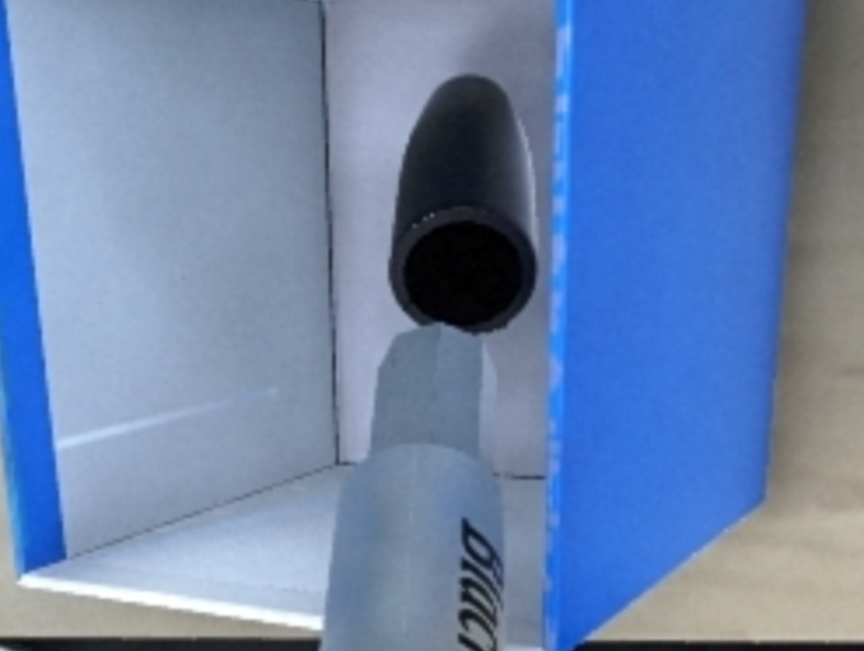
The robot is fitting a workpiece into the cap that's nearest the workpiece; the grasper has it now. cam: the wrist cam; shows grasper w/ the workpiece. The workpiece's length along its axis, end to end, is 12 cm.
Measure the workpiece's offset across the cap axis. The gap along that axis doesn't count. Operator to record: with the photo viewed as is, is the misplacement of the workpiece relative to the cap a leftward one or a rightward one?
Leftward
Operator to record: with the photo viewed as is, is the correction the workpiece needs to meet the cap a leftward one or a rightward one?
Rightward
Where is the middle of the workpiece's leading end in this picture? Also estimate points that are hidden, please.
[437, 371]
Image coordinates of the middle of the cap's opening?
[462, 275]
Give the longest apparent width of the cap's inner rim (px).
119 px
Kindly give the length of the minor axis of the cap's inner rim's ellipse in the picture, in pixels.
104 px
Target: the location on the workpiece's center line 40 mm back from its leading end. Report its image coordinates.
[425, 577]
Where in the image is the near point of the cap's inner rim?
[465, 220]
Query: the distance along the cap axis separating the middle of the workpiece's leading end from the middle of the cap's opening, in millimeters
22.7 mm
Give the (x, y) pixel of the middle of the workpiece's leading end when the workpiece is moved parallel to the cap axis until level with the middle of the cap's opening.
[442, 278]
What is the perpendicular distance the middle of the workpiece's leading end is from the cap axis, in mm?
3.1 mm
